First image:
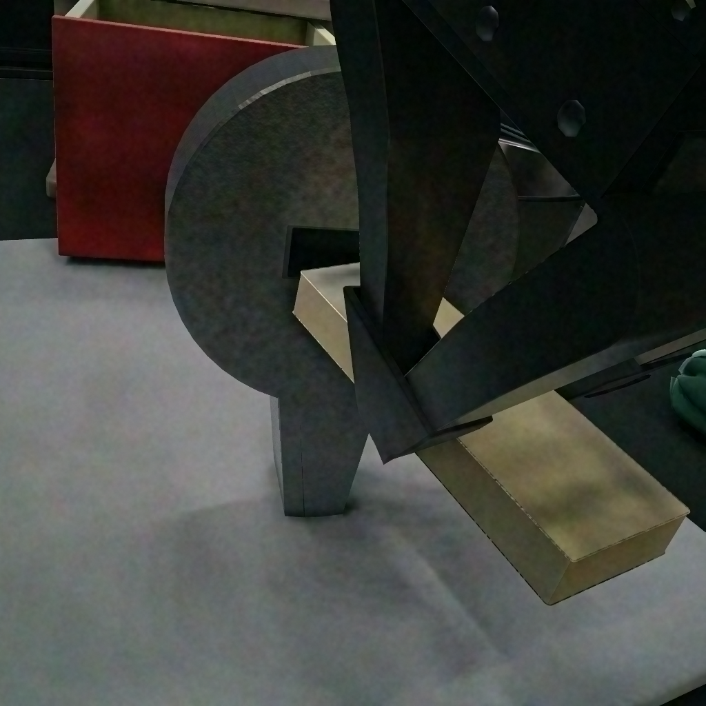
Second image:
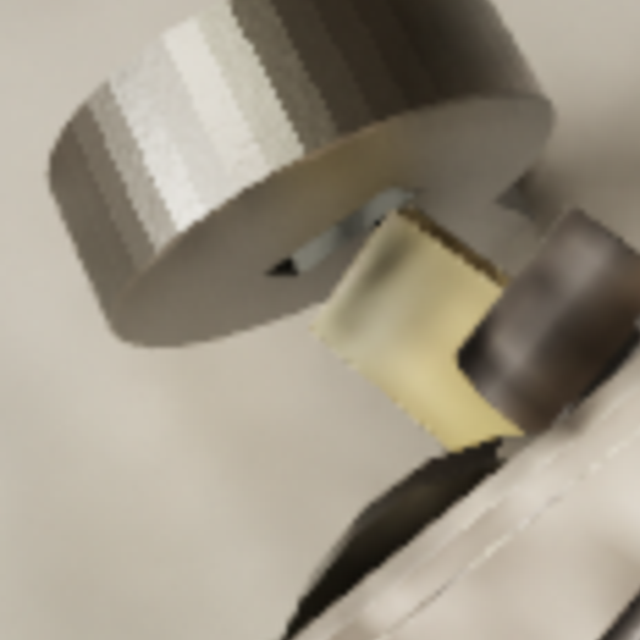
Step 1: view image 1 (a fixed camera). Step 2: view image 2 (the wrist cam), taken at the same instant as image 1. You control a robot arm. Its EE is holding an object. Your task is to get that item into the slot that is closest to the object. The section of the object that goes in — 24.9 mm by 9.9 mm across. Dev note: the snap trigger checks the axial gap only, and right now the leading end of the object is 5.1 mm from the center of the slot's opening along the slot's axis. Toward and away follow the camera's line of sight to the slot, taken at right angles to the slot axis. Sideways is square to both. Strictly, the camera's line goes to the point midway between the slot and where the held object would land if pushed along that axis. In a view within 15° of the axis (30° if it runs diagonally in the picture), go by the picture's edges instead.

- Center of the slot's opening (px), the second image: (341, 234)
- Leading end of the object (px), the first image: (344, 283)
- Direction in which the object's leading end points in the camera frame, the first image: [-0.53, -0.57, 0.62]
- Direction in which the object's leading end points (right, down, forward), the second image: [-0.76, -0.59, 0.28]
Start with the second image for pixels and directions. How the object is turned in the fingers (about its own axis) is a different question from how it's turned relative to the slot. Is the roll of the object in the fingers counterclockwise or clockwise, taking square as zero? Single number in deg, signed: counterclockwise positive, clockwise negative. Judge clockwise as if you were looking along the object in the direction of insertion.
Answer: 0
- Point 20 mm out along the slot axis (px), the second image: (398, 346)
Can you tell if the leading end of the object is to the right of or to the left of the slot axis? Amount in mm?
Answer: 0.4 mm right
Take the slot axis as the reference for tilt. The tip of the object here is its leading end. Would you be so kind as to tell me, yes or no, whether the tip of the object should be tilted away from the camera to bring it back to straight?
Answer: No
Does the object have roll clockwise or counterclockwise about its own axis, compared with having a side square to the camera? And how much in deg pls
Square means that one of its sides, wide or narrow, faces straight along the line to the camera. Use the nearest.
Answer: 18 degrees counterclockwise
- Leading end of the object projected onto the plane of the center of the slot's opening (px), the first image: (340, 273)
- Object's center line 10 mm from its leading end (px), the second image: (408, 305)
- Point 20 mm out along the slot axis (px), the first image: (370, 295)
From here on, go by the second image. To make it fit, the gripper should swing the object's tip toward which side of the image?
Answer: Right
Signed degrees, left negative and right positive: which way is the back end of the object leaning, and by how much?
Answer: +24°
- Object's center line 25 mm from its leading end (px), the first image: (413, 351)
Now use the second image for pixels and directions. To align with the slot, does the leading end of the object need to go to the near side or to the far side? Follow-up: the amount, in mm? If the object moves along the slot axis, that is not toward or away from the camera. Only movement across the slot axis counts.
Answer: 4.6 mm to the near side
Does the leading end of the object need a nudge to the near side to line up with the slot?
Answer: Yes
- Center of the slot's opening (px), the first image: (349, 255)
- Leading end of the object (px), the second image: (360, 266)
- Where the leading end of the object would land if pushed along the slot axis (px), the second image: (346, 239)
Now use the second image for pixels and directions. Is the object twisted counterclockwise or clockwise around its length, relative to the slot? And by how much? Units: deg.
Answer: 1 degree clockwise
